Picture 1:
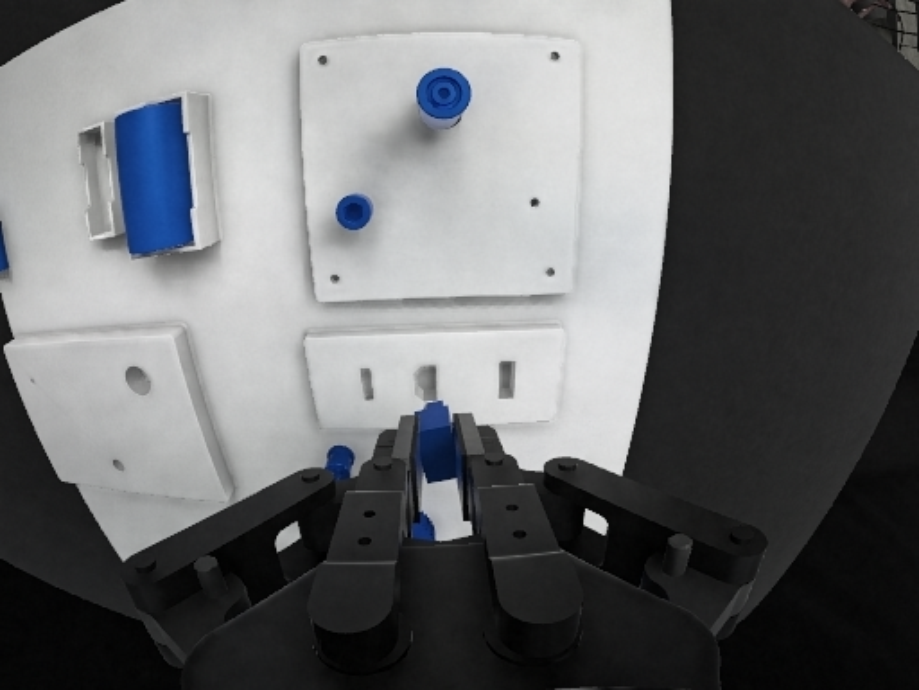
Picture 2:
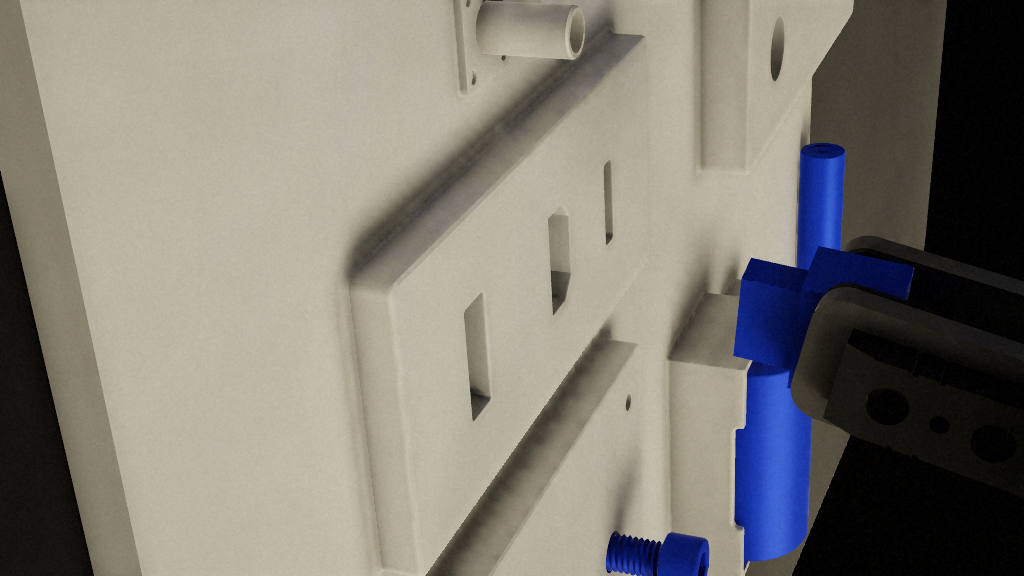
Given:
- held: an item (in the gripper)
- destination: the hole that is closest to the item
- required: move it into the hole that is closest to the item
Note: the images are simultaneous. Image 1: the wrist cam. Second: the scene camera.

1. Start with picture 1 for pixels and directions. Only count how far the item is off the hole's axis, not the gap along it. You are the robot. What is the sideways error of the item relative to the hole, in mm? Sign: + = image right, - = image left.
+5 mm
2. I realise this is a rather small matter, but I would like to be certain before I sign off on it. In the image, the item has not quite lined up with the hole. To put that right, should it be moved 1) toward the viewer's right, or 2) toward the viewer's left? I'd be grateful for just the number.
2
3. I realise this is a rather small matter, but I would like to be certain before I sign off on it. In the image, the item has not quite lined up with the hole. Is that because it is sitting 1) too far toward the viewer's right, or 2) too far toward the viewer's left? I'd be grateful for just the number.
1
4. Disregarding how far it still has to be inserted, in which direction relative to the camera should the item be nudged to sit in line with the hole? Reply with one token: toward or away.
away
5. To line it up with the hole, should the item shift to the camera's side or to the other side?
the other side
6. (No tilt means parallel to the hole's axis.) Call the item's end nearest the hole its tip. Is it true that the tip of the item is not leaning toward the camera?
Yes
